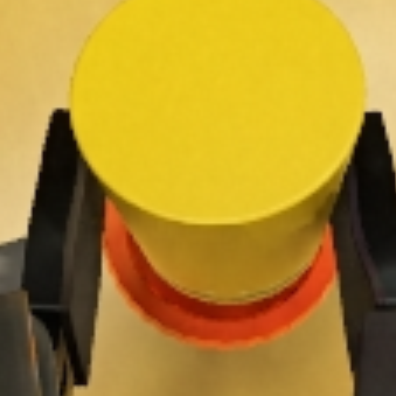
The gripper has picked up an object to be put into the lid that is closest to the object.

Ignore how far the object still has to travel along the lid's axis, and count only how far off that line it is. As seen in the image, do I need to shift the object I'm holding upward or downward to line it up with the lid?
upward

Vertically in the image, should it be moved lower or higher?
Higher

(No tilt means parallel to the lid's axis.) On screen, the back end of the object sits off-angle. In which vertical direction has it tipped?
Up

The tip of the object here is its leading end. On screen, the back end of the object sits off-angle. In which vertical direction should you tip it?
Down
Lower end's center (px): (231, 216)
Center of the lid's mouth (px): (225, 224)
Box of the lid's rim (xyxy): [127, 131, 322, 319]
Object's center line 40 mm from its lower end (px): (219, 116)
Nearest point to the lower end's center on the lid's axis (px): (228, 208)
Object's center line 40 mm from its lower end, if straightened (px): (244, 163)
